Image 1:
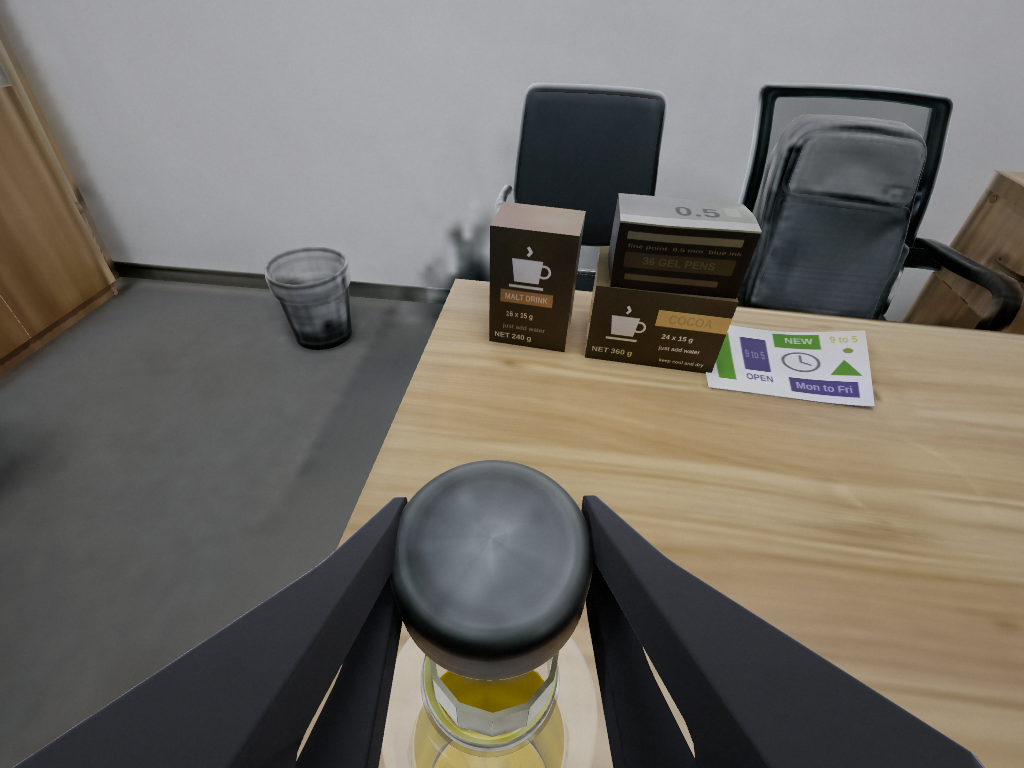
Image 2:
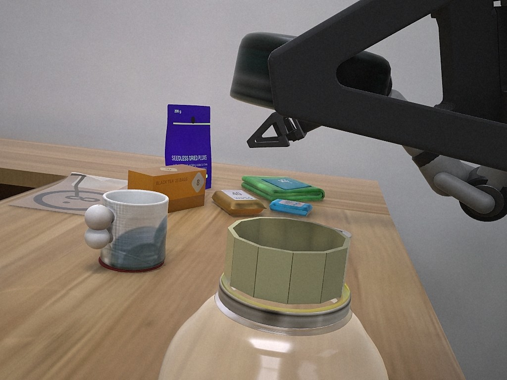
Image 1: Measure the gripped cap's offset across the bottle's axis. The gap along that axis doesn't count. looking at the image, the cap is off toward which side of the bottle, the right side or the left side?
the left side

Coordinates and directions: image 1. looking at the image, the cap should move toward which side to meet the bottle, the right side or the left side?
the right side

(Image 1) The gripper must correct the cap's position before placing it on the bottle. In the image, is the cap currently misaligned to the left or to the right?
To the left

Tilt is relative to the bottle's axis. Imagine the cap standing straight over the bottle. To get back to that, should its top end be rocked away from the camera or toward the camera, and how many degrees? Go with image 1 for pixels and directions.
Away from the camera, 6 degrees.

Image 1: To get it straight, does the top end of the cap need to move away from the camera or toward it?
Away

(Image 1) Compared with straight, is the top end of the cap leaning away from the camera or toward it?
Toward
